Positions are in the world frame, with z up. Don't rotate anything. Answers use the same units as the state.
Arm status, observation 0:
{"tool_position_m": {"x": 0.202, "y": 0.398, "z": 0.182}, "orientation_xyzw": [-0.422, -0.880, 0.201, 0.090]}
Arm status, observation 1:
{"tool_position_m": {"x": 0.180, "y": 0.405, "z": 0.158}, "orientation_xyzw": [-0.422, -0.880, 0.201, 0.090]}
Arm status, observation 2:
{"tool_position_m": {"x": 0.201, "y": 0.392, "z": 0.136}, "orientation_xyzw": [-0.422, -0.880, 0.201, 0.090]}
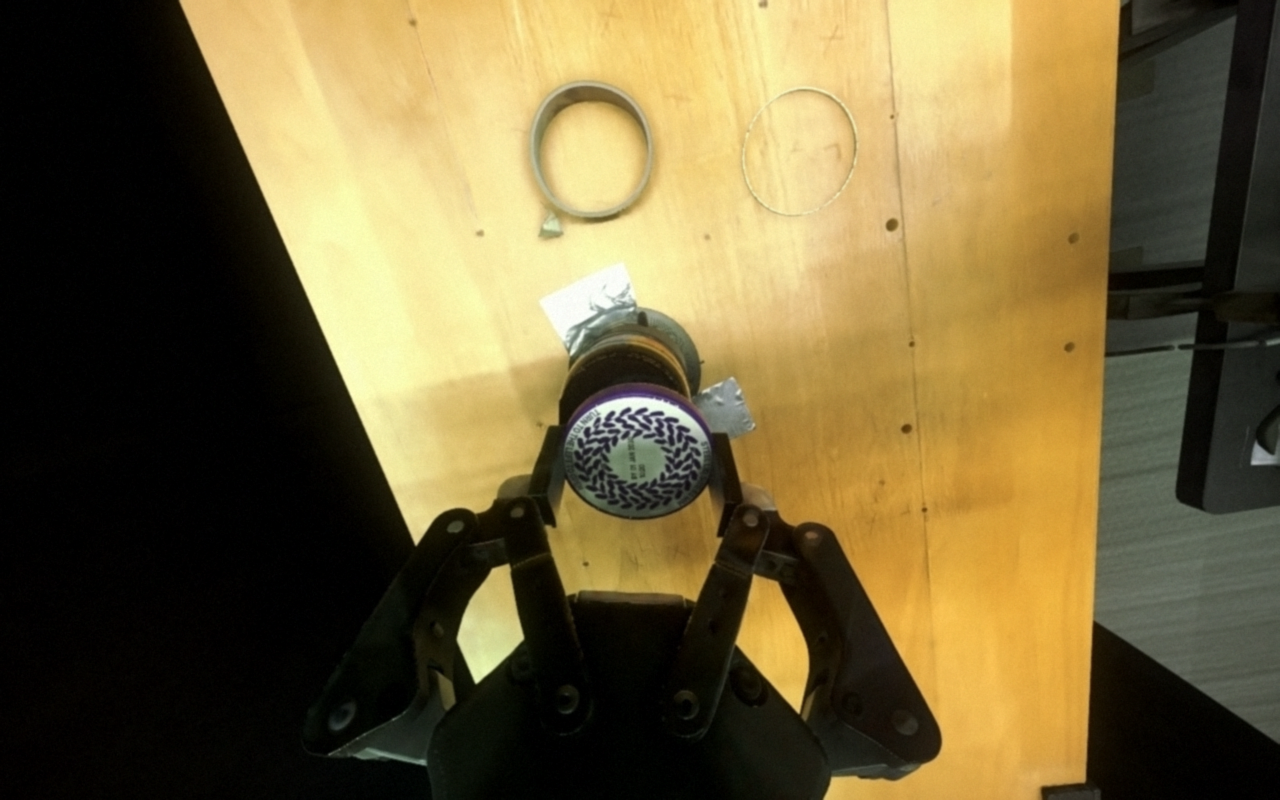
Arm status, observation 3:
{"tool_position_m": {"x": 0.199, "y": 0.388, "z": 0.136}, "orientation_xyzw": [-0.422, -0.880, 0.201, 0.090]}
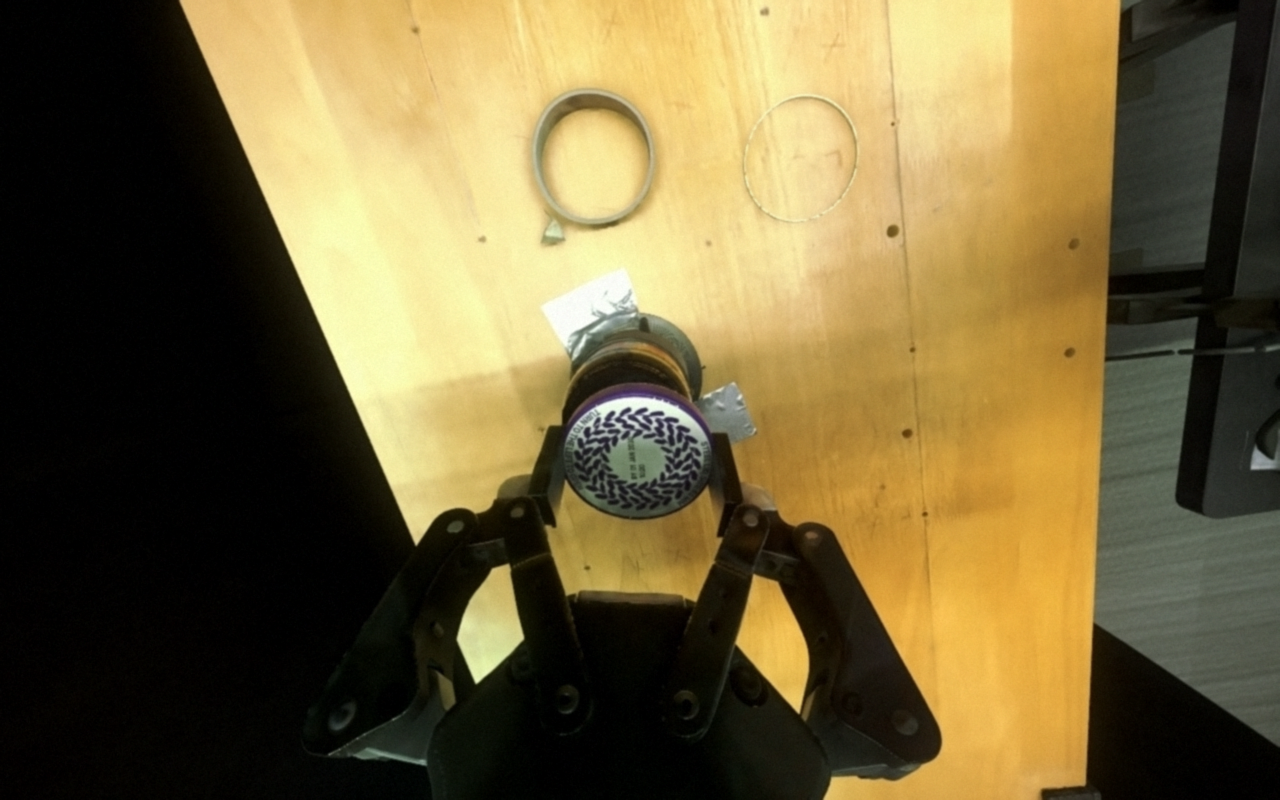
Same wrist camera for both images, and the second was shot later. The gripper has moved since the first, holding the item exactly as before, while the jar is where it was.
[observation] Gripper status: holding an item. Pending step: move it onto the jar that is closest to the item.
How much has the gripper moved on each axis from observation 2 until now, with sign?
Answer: {"x": -0.002, "y": -0.004, "z": 0.000}
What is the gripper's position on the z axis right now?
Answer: 0.136 m
